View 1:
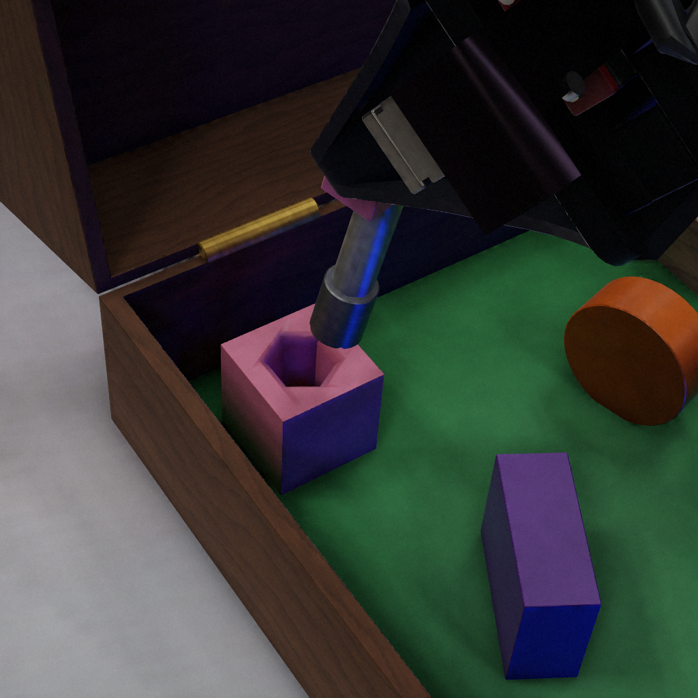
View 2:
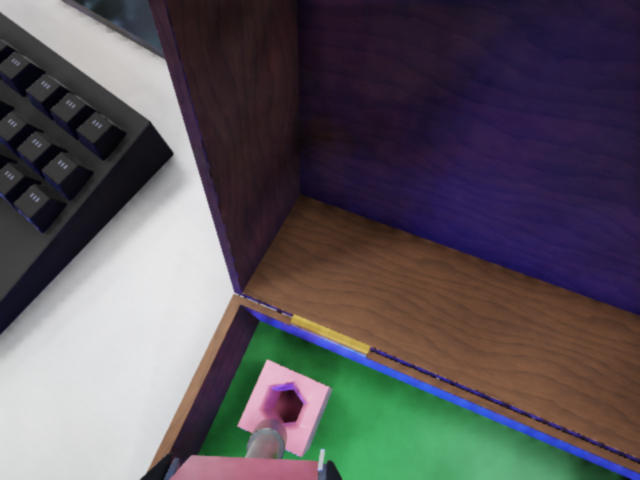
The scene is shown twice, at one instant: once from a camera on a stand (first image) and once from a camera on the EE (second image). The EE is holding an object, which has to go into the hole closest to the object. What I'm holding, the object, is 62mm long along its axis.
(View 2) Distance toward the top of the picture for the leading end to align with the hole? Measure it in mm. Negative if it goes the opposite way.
+9.0
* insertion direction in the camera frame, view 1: [-0.05, 0.68, 0.73]
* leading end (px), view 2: (269, 436)
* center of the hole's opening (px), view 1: (302, 358)
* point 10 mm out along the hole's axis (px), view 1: (303, 327)
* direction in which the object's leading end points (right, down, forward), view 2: [-0.02, 0.18, 0.98]
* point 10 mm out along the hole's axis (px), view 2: (279, 407)
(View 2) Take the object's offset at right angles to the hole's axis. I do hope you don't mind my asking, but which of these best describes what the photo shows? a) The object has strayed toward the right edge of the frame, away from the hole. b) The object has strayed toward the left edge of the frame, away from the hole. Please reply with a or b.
b
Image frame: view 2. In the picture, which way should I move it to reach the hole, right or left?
right
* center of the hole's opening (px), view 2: (283, 406)
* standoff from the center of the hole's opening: 16.5 mm
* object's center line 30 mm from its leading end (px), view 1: (372, 224)
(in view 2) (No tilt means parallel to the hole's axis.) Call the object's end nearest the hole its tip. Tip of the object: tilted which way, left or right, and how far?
5° to the left
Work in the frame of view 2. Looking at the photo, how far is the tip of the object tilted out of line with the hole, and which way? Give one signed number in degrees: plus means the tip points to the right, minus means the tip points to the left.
-5°
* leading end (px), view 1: (336, 329)
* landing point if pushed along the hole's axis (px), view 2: (278, 433)
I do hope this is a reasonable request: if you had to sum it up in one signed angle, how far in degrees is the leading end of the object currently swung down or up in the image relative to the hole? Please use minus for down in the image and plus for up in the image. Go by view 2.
+9°
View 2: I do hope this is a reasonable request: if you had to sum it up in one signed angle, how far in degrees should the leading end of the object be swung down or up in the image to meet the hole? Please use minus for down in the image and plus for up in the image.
-9°
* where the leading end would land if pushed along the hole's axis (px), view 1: (332, 381)
